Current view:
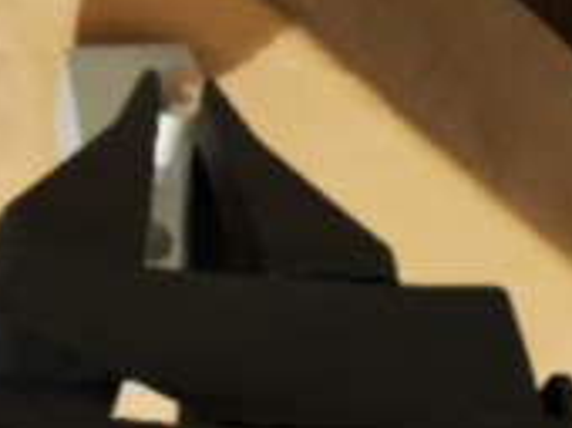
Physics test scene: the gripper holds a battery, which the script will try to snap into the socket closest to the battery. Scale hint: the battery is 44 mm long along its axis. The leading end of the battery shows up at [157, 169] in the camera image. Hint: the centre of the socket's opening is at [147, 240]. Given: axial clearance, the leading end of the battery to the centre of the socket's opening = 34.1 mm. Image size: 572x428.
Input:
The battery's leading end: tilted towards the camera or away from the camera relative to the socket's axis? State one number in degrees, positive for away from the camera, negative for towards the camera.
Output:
13
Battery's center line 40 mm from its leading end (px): [177, 97]
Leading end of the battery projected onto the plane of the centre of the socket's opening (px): [135, 238]

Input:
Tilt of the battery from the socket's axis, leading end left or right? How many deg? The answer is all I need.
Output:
0 degrees

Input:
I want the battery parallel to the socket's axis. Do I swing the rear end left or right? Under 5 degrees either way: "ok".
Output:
ok
